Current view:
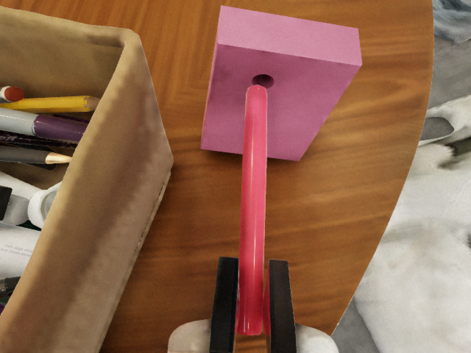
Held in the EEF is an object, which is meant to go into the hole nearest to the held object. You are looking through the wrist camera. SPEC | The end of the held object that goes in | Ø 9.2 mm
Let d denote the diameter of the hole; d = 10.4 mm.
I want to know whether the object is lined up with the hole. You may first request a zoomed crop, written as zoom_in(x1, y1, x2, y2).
zoom_in(180, 0, 360, 180)
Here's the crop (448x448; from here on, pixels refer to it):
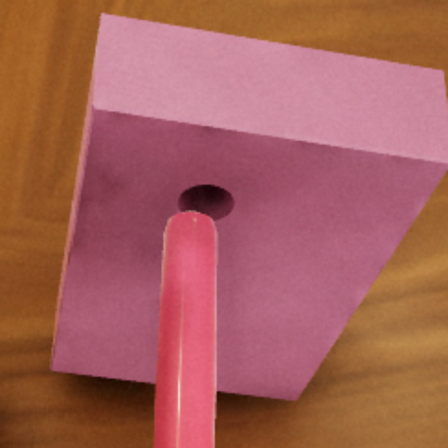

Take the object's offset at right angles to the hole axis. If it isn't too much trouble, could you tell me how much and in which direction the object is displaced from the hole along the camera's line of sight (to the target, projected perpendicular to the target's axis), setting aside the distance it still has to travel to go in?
8.8 mm toward the camera

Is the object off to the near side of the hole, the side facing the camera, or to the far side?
near

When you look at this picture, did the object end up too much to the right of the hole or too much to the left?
left

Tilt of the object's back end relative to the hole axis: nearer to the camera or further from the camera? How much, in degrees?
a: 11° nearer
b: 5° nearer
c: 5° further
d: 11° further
d

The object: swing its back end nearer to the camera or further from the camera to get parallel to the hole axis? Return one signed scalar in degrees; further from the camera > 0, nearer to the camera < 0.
-11

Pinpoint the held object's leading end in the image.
[191, 217]

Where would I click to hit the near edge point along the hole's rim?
[206, 184]

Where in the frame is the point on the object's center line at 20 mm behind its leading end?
[187, 326]

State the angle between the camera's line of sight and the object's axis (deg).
62

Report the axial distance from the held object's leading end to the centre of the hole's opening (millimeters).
10.5

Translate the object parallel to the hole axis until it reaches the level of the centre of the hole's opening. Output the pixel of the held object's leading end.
[192, 170]
